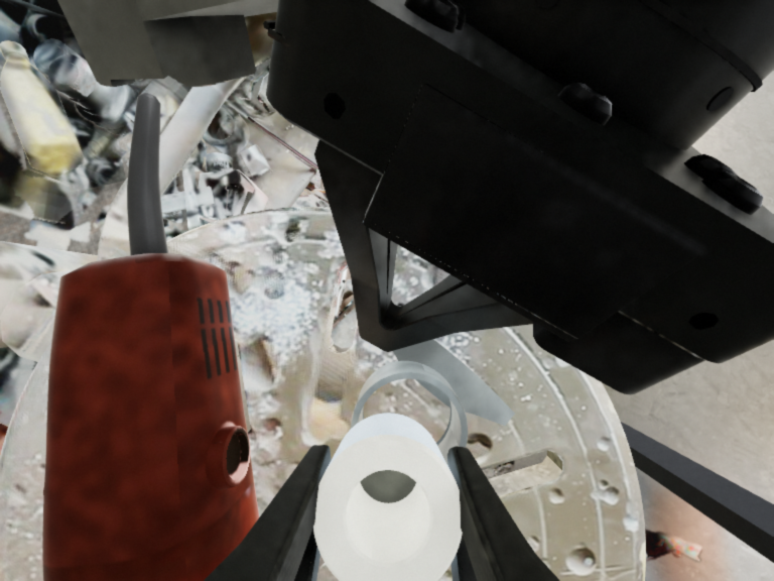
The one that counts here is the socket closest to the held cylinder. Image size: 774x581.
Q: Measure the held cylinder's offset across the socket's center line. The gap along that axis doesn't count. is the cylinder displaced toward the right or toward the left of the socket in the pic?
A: toward the left

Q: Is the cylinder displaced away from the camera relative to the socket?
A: Yes

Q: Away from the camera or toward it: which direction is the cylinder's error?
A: Away from the camera.

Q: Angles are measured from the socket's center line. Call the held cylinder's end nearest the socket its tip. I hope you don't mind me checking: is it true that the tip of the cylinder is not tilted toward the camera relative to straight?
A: Yes

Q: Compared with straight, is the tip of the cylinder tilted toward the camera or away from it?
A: The tip is tilted 9° away from the camera.

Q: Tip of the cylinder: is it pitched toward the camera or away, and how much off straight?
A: Away, 9°
